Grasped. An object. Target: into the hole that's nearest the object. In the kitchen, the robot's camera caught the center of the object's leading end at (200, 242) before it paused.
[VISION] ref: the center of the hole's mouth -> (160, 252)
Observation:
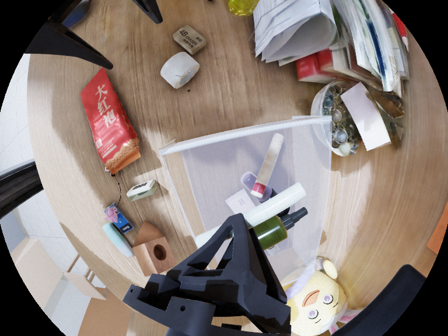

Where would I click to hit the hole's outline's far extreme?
(166, 250)
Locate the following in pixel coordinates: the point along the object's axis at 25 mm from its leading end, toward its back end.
(220, 233)
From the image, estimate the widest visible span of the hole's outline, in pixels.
17
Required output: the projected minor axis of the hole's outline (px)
12
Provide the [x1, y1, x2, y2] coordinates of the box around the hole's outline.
[153, 244, 166, 260]
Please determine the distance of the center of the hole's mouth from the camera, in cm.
21.0 cm
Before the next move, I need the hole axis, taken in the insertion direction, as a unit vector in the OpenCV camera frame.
[-0.84, 0.49, 0.25]
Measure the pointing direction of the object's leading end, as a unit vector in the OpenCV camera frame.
[-0.83, 0.52, 0.21]
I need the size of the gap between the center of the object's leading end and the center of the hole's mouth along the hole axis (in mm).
62.6
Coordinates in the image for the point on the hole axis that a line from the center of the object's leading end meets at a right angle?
(198, 239)
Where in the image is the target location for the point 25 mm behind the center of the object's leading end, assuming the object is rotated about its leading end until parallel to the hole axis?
(220, 235)
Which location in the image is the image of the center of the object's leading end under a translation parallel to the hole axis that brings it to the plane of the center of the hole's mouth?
(161, 255)
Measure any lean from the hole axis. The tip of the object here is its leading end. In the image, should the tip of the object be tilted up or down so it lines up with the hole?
up
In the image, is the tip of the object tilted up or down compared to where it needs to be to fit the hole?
down
